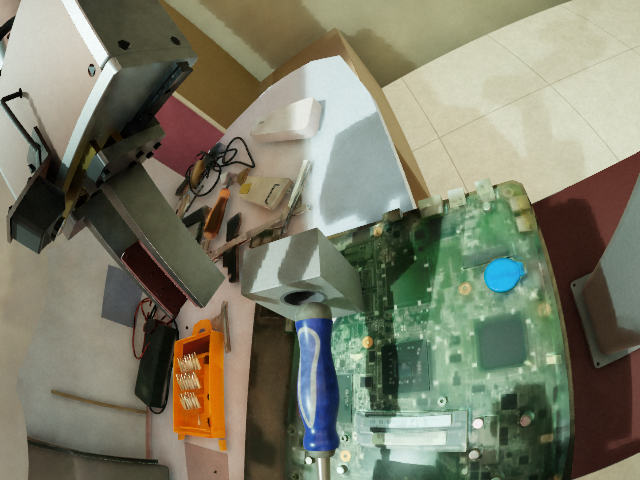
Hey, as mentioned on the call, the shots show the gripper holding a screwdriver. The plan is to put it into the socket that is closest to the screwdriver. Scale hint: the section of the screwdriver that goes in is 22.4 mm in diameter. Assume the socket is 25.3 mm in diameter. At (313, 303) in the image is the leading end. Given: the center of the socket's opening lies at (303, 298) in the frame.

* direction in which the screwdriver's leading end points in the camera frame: [-0.06, -0.88, 0.47]
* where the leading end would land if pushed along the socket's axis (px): (312, 297)

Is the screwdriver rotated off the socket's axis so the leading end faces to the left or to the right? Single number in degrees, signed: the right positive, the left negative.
-1

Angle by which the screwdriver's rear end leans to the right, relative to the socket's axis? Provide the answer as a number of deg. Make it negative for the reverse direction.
1

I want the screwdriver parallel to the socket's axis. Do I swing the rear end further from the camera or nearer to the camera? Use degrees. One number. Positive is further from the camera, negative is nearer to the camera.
-4

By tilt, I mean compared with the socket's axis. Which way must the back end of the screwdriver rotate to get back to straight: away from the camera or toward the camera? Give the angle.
Toward the camera, 4°

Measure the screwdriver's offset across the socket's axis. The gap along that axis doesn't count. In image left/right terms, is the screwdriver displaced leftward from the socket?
No

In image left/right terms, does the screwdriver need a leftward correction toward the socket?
Yes
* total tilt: 4°
